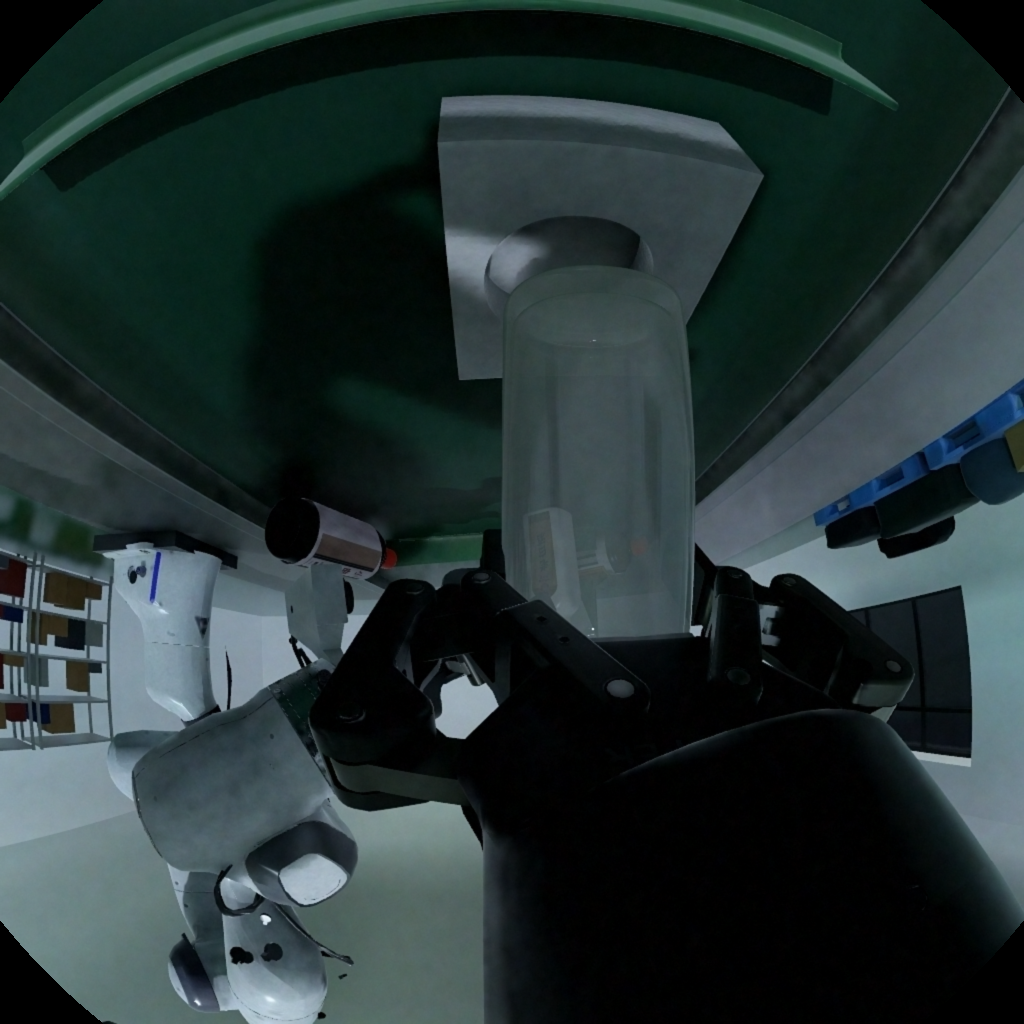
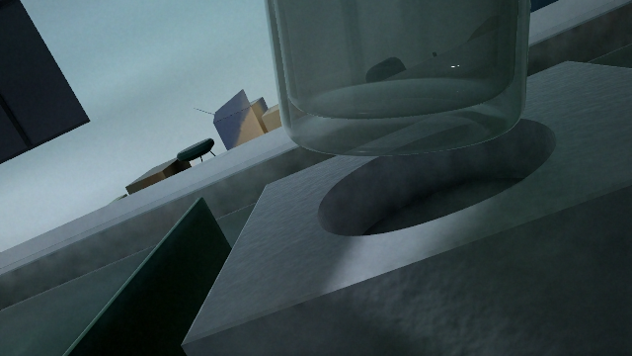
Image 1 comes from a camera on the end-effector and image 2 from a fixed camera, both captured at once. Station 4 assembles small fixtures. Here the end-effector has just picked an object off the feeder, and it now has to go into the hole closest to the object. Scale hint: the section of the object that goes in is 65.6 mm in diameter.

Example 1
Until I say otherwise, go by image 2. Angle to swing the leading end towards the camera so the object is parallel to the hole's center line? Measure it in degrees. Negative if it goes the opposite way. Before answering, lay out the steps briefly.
If it were straight, the object would be seen about 78° from end-on
It's seen about 75° from end-on
Its tail end leans 78 - 75 = 3° nearer to the camera, so its leading end points further from the camera
So: +3
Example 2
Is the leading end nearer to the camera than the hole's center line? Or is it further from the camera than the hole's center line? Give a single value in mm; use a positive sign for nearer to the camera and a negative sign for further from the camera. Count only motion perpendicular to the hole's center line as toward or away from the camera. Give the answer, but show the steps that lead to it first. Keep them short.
Image 2: leading end at [397, 122], hole at [424, 169]
Image 1: leading end at [592, 305], hole at [569, 282]
Let g be the gap along the axis, d the offset away from image 2's camera, and s the offset to the right in image 2
s ≈ -2.3 mm
In image 2 it looks 15.6 mm out along the axis: 0.95 g + 0.32 d = 15.6
In image 1 it looks 6.4 mm across the axis (right is positive): 0.94 d - 0.33 s = 6.4
Solving: g = 14.4 mm, d = 6.0 mm
So: -6.0
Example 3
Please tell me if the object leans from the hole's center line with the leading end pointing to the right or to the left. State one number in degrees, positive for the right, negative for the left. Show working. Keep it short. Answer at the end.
Leading end at [397, 122]
20 mm back along its center line: [393, 50]
If it were straight, that would be at [370, 56]
The difference has a component of 23.0 px to the right
At about 3.75 px/mm, that's 23.0 / 3.75 = 6.1 mm
Its tail end leans asin(6.1 / 20) = 18° that way, so its leading end points to the left
So: -18
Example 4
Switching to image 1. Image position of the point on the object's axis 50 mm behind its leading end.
[596, 436]
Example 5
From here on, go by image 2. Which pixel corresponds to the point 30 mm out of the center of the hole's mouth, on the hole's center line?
[385, 69]
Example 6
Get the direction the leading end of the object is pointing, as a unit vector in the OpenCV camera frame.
[0.11, 0.93, 0.35]
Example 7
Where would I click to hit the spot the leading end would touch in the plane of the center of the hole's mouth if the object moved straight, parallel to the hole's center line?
[414, 166]
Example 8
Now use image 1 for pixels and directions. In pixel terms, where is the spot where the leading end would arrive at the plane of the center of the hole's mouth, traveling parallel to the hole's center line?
[585, 279]
